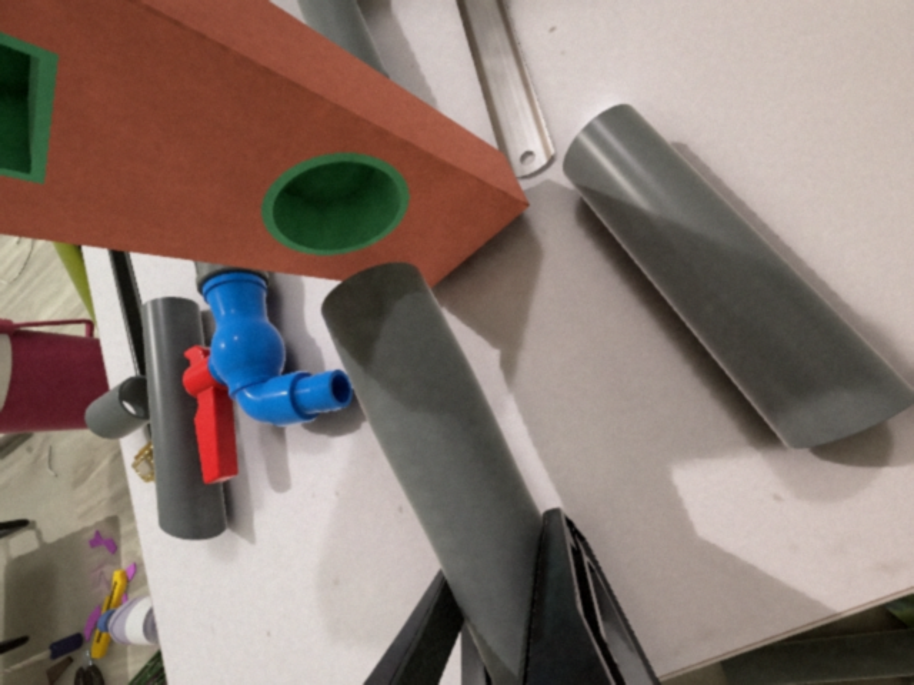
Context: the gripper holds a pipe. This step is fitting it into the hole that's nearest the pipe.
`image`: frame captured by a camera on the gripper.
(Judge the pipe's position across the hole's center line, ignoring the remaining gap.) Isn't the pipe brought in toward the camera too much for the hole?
No

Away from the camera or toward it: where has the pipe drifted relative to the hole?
Away from it

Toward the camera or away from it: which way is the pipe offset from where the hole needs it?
Away

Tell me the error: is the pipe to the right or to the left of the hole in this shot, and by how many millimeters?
To the right, 1.3 millimeters

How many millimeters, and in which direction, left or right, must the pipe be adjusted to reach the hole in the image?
1.3 mm, left

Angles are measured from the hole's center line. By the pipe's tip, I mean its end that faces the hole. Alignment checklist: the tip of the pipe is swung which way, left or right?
left

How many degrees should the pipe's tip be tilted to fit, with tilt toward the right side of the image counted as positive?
7°

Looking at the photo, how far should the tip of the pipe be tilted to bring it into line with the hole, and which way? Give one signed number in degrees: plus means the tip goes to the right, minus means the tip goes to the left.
7°

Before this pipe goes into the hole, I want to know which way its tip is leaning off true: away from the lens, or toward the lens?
Toward the lens

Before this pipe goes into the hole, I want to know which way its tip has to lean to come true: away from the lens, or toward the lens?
Away from the lens

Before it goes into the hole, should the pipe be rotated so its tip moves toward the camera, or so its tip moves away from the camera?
It should be rotated so its tip moves away from the camera.
